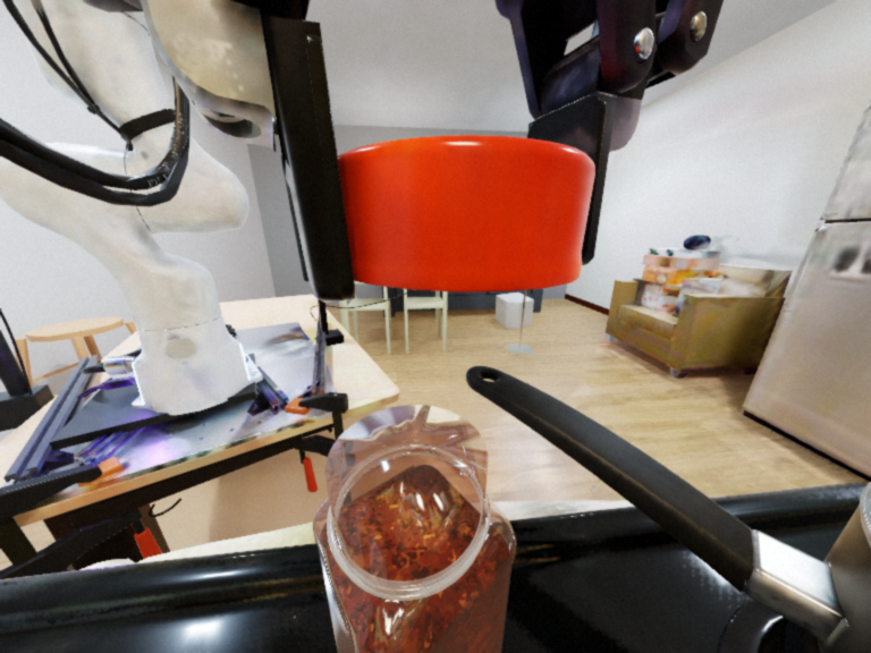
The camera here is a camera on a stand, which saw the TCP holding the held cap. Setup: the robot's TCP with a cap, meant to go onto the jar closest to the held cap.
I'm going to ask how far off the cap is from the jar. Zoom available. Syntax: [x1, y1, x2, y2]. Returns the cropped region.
[140, 100, 670, 630]
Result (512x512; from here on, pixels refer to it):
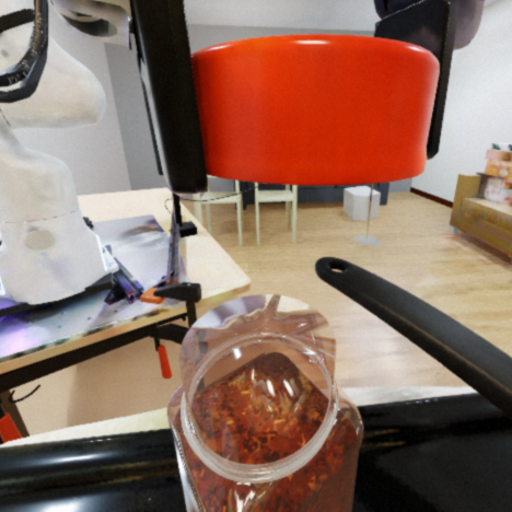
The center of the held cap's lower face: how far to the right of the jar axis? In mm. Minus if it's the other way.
13.8
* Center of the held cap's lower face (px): (305, 163)
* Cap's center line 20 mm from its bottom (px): (307, 78)
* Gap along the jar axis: 57.1 mm
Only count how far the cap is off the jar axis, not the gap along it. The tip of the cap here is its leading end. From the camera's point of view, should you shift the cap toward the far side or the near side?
The far side
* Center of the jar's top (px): (259, 336)
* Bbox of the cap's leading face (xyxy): [191, 153, 424, 186]
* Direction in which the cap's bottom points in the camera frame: [0.00, 0.95, 0.32]
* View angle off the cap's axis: 82.8°
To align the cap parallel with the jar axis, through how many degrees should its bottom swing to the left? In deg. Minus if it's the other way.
-0.3
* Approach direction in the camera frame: [0.00, 0.95, 0.32]
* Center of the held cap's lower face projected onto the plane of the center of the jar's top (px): (301, 340)
